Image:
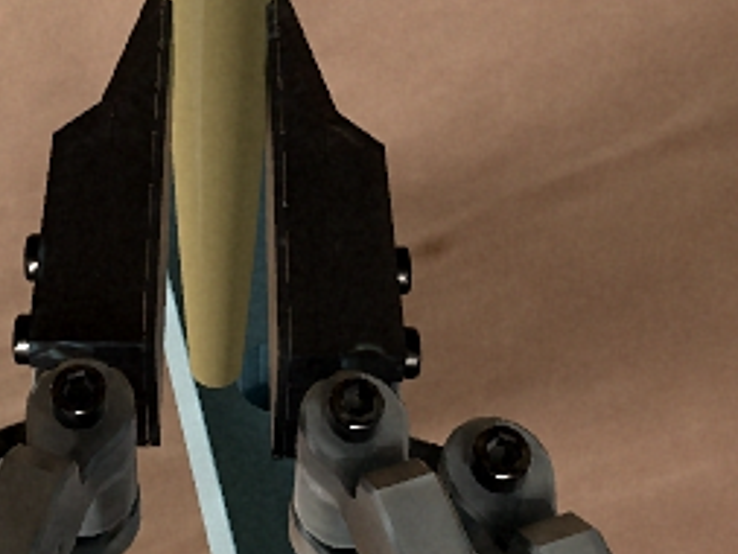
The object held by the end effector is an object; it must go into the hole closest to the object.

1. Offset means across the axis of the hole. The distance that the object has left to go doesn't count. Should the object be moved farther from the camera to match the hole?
Yes
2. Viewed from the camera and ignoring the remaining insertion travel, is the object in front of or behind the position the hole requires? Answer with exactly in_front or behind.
in_front
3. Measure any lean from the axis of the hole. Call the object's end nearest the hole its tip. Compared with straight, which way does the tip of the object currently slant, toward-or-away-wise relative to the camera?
Toward the camera
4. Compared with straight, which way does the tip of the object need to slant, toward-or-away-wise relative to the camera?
Away from the camera
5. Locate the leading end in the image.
(216, 365)
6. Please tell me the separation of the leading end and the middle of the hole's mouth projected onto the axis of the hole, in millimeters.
6.1
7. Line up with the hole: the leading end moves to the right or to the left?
Right
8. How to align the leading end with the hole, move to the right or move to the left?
Right
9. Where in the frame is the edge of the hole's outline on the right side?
(314, 376)
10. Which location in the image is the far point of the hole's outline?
(274, 341)
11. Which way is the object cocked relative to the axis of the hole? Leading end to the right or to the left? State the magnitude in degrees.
1° left
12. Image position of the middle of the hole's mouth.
(275, 376)
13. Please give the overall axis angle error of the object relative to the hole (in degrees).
4
